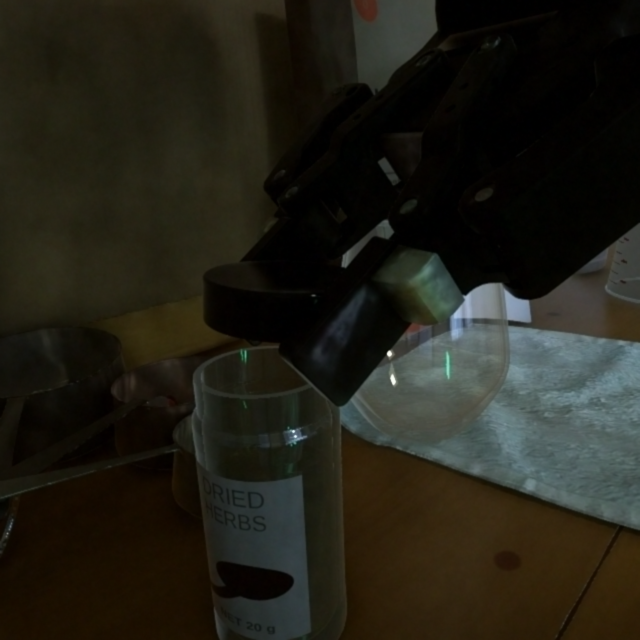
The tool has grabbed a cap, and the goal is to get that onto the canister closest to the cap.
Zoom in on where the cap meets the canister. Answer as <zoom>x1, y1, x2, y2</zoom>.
<zoom>120, 140, 430, 450</zoom>
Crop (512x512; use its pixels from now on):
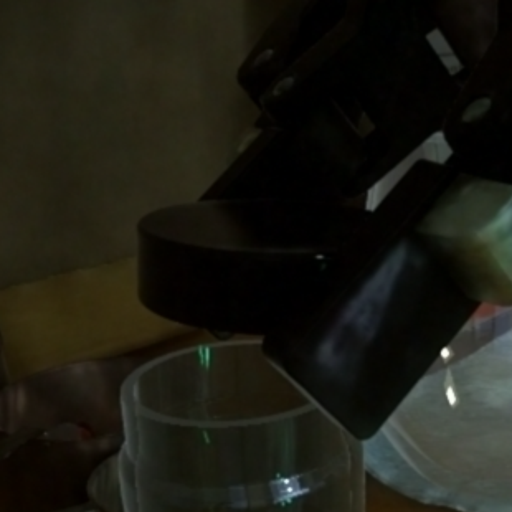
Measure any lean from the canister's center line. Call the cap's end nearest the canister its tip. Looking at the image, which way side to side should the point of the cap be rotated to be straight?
Right
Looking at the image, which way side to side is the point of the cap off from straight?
Left
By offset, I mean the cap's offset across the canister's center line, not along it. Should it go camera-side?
Yes.
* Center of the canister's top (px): (237, 378)
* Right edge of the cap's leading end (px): (403, 294)
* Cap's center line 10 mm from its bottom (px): (274, 234)
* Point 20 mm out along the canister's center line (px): (228, 263)
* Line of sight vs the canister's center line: 68 deg
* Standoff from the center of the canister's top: 13.9 mm
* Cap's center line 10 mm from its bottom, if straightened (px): (269, 234)
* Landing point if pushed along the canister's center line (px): (277, 371)
